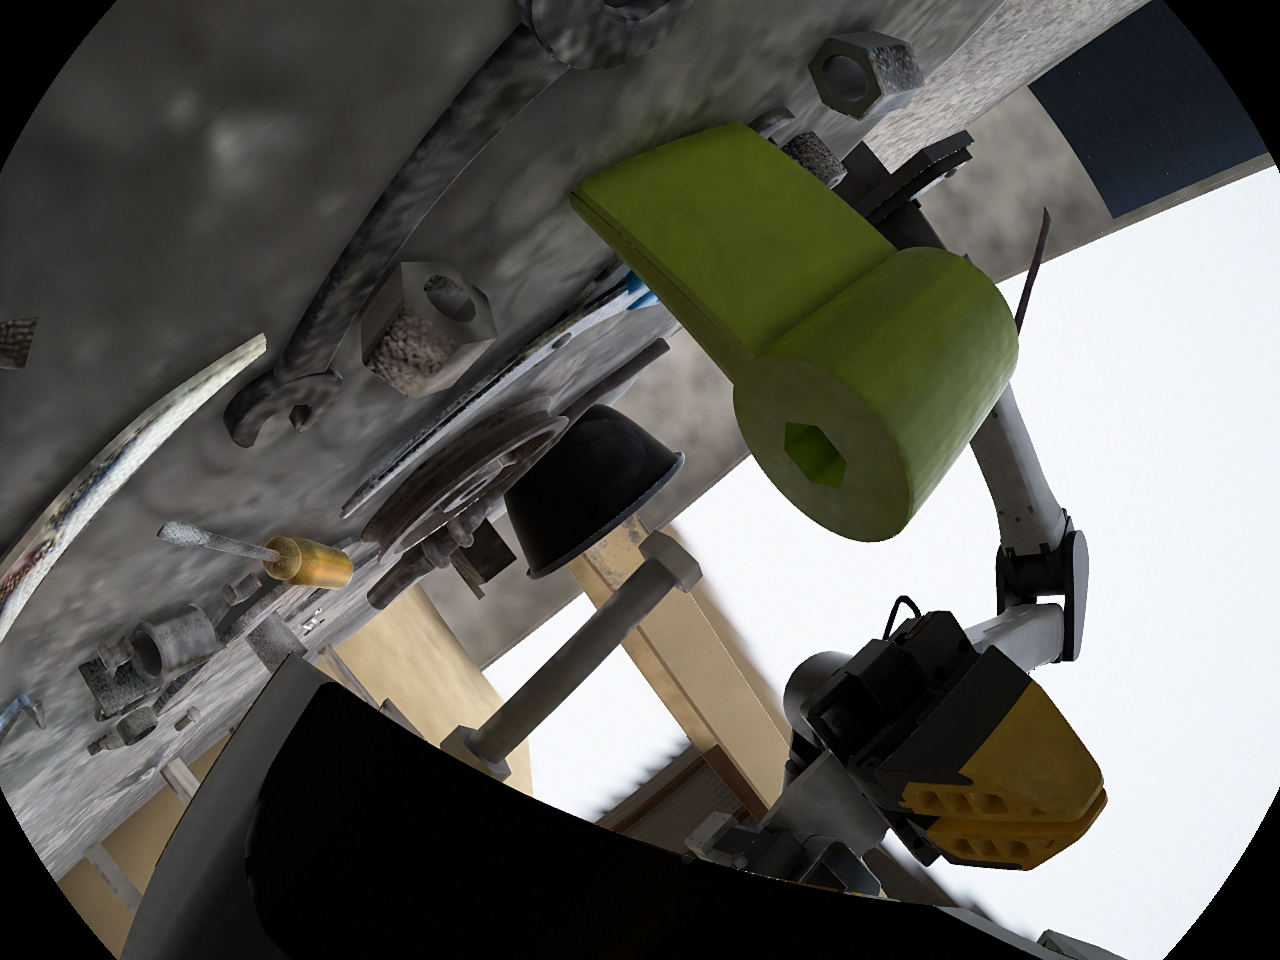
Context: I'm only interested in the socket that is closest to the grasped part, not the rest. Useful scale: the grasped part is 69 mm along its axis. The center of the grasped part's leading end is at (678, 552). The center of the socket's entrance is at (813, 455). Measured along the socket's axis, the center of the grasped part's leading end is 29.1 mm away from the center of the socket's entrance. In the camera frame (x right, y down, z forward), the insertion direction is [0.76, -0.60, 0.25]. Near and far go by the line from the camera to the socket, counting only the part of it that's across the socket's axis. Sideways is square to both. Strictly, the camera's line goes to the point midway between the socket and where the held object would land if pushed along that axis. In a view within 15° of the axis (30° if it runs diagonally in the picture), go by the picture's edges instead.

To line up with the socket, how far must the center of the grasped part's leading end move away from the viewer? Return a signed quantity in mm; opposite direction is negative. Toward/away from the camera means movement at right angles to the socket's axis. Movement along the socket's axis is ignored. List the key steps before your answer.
Leading end at (678, 552), socket at (813, 455)
Gap along the axis ≈ 29.1 mm
Pushed straight in, it lands at (797, 447)
Its miss has a component of 6.6 px away from the viewer
Scale that way ≈ 2.89 px/mm
Offset = 6.6 / 2.89 = 2.3 mm
Final answer: -2.3

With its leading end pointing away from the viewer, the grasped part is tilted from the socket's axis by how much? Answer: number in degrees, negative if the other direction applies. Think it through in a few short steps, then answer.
If it were straight, the grasped part would be seen about 78° from end-on
It's seen about 78° from end-on
Its tail end leans 78 - 78 = 0°
Final answer: 0

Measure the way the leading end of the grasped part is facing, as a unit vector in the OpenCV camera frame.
[0.68, -0.68, 0.27]

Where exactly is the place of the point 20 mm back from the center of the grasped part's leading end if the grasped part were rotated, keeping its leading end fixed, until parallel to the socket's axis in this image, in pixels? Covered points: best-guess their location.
(581, 633)
